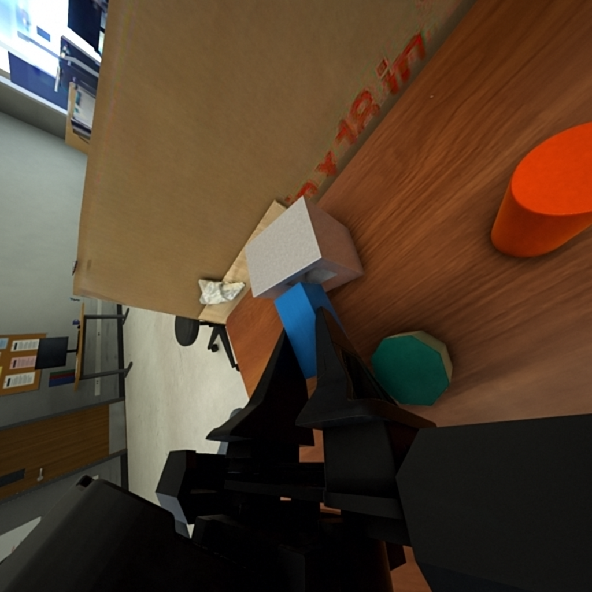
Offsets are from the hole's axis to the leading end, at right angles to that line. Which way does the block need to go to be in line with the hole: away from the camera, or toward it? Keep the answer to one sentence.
It needs to go toward the camera.

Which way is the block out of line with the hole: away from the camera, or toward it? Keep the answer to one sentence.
It is out of line away from the camera.

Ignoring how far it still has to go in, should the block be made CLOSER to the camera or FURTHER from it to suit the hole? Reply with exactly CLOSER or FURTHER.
CLOSER

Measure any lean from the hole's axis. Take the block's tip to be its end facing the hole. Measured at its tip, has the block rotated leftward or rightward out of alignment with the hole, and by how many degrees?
Leftward, 10°

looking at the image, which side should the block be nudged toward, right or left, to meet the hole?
right

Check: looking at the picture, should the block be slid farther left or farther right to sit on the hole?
Farther right

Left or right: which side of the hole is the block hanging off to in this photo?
left
